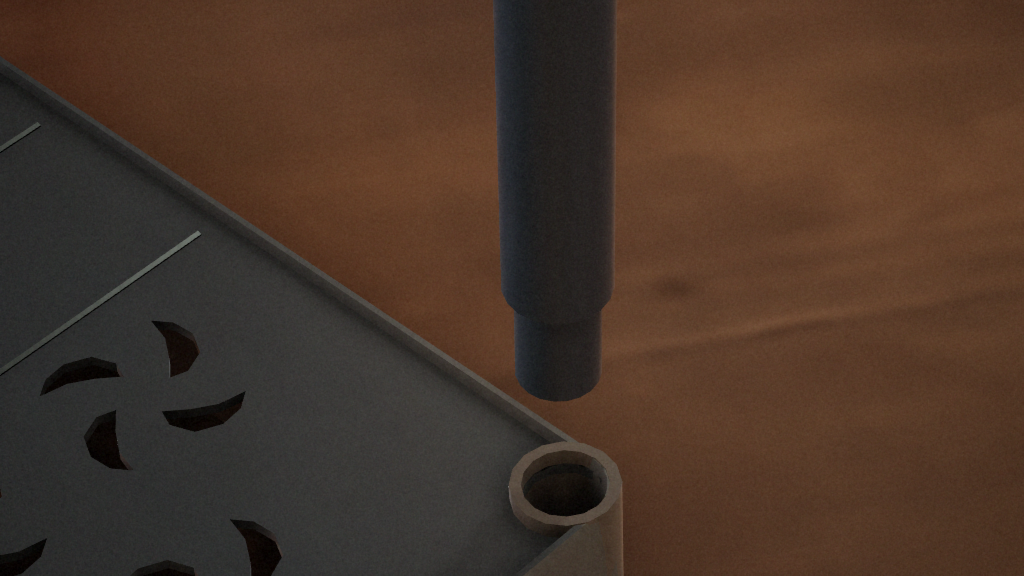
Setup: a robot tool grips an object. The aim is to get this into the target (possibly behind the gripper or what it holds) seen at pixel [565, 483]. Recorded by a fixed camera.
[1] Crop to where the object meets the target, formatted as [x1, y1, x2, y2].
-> [360, 100, 830, 570]
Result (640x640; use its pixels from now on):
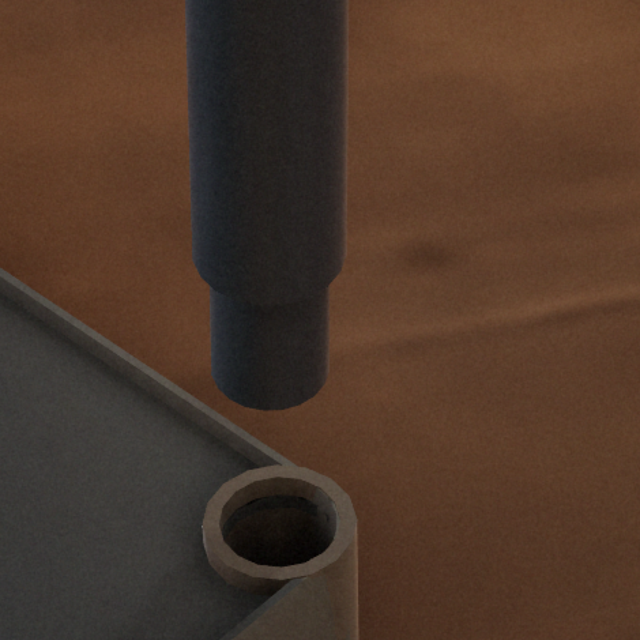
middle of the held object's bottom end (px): x=270, y=366
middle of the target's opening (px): x=279, y=521
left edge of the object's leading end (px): x=210, y=367
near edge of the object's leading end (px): x=271, y=410
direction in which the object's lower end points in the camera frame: [0.02, 0.69, 0.73]
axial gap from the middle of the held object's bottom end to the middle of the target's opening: 20 mm
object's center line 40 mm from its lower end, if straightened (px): x=260, y=86
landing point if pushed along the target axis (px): x=274, y=495
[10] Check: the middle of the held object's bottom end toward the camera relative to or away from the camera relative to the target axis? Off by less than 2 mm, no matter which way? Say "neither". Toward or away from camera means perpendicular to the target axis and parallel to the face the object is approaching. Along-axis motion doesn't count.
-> away
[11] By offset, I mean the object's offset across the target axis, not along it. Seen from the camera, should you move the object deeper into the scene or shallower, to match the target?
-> Shallower
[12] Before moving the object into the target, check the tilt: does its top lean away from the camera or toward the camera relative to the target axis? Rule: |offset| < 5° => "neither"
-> neither
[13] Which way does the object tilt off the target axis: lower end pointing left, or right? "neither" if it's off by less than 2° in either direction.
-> neither
